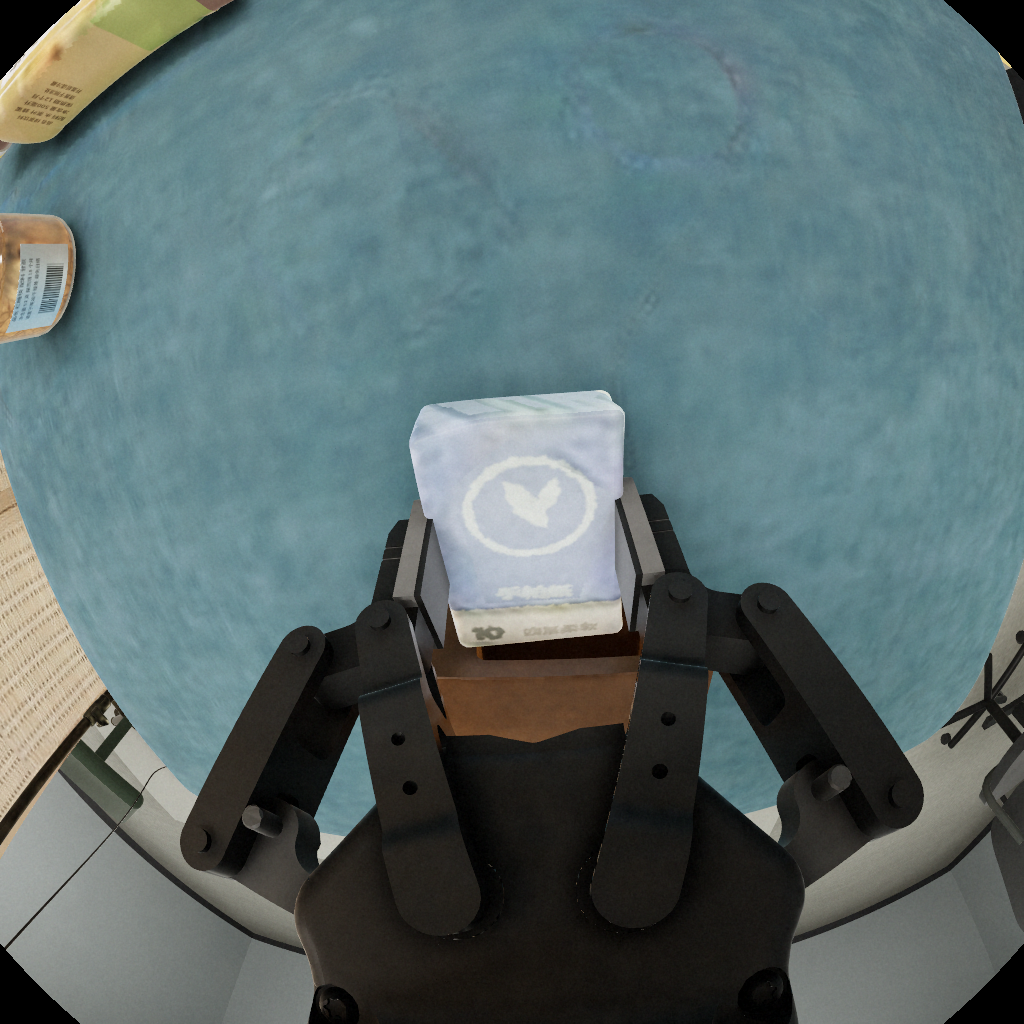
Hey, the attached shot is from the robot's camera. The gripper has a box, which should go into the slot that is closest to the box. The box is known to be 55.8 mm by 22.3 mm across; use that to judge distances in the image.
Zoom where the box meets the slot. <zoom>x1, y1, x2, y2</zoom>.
<zoom>330, 360, 720, 750</zoom>
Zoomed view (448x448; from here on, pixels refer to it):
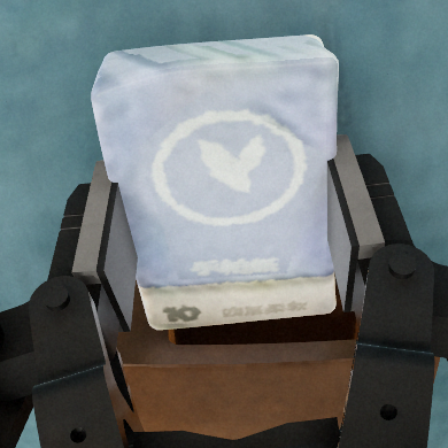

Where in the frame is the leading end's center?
(239,300)

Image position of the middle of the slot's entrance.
(266,314)

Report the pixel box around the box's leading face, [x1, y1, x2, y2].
[150, 280, 332, 332]

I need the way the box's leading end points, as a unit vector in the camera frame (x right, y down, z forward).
[0.12, 0.85, 0.51]

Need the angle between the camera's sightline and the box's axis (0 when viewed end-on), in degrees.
45 degrees

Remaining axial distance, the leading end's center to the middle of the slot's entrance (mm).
3.9 mm

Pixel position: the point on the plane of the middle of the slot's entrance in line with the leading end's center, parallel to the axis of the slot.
(239,311)

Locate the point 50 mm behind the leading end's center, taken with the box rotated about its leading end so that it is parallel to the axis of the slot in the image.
(231,138)

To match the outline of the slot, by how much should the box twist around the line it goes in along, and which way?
Clockwise, 2°.

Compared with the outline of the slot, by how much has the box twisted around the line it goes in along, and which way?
Anticlockwise, 2°.

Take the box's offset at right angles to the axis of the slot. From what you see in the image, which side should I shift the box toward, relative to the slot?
The right

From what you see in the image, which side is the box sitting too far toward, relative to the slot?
The left

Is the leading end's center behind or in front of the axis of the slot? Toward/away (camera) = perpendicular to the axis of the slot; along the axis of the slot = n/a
Behind

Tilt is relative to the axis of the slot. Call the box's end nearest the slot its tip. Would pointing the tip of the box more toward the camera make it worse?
No

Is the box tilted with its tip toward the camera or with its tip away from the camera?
It's tilted 9° with its tip away from the camera.

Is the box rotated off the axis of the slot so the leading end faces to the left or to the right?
Right

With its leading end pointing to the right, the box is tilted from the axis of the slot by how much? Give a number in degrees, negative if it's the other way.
3
